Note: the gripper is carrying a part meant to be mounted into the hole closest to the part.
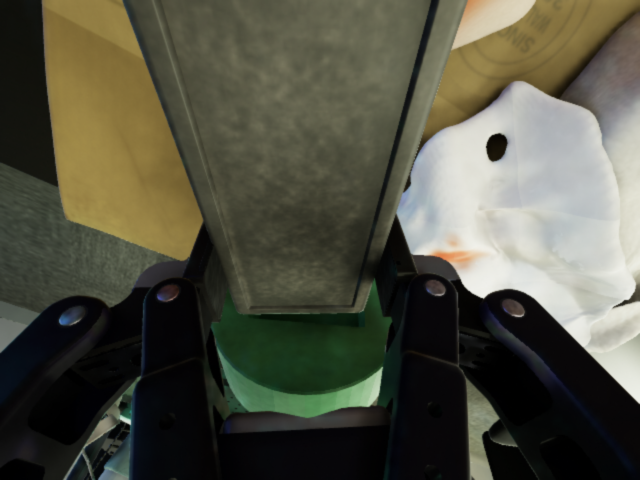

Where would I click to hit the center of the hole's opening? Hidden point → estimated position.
[309, 297]
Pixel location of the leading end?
[301, 286]
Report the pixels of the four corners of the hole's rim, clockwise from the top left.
[262, 271], [362, 279], [365, 327], [246, 318]
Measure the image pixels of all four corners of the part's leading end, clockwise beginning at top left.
[247, 261], [354, 261], [361, 314], [238, 316]
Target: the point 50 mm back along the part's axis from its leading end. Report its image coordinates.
[300, 202]
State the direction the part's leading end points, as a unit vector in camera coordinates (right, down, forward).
[-0.04, 0.65, 0.75]
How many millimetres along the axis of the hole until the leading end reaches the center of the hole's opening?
19 mm
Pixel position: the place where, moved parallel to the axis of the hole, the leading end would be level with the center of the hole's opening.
[301, 313]
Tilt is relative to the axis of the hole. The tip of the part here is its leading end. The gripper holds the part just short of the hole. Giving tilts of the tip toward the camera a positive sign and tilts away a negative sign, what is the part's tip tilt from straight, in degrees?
-12°
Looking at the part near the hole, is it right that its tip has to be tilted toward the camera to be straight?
Yes
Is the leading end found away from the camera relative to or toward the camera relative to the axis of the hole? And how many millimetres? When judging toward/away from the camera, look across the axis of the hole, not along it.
toward, 10 mm
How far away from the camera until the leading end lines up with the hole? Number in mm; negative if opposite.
10
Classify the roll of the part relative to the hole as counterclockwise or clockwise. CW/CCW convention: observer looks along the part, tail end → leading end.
counterclockwise
